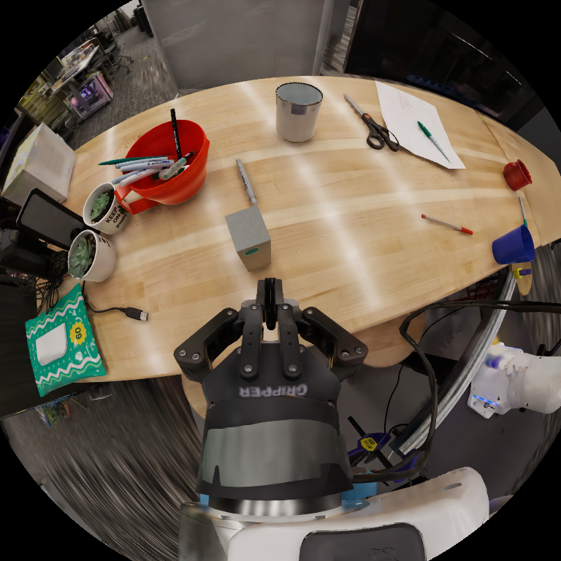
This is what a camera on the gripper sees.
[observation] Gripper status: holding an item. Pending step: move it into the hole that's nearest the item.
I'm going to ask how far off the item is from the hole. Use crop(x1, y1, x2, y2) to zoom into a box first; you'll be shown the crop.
crop(200, 190, 320, 310)
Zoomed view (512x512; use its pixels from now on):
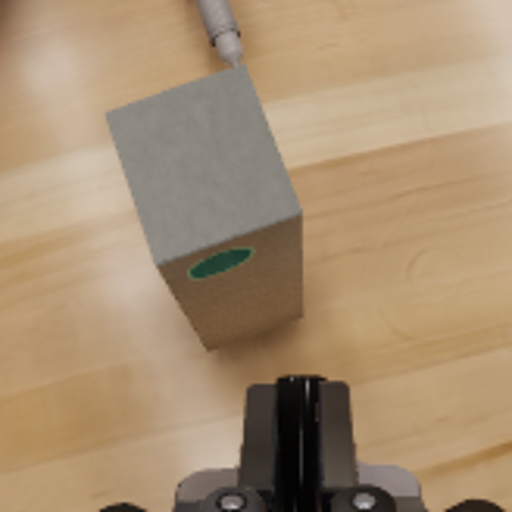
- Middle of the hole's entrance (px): [219, 263]
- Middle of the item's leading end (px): [300, 377]
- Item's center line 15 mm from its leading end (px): [301, 444]
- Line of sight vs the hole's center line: 73.6 deg
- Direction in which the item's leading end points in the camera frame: [-0.02, -0.99, 0.10]
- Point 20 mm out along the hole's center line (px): [248, 343]
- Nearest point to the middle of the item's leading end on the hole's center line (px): [265, 390]
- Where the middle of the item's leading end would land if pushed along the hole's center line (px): [253, 252]
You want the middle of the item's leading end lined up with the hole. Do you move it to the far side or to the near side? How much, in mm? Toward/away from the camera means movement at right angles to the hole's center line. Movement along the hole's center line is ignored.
Can't tell exactly from this view: probably between 3.0 mm to the near side and 8.0 mm to the far side. A closer look or another angle would help.
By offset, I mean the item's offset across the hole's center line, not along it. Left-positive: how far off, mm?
-8.3 mm
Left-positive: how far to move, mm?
8.3 mm
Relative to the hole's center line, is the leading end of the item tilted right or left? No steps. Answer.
Right
